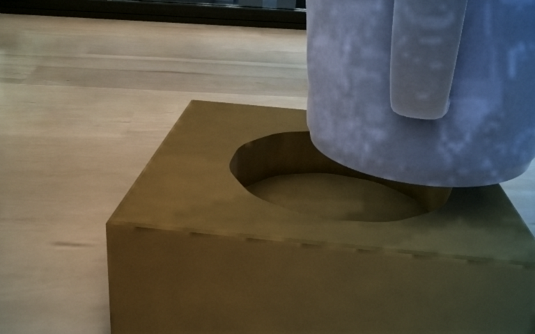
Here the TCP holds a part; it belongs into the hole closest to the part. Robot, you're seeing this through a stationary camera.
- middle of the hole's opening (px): [339, 168]
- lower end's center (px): [416, 141]
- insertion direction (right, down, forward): [-0.07, 0.92, 0.40]
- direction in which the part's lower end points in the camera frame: [-0.04, 0.92, 0.40]
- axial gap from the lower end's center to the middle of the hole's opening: 12.8 mm
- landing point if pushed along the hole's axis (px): [410, 178]
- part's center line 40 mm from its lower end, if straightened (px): [439, 13]
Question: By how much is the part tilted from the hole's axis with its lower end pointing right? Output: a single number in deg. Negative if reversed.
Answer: 1
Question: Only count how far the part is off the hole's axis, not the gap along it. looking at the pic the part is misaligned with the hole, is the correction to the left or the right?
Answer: to the left
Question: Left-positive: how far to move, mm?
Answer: 23.1 mm
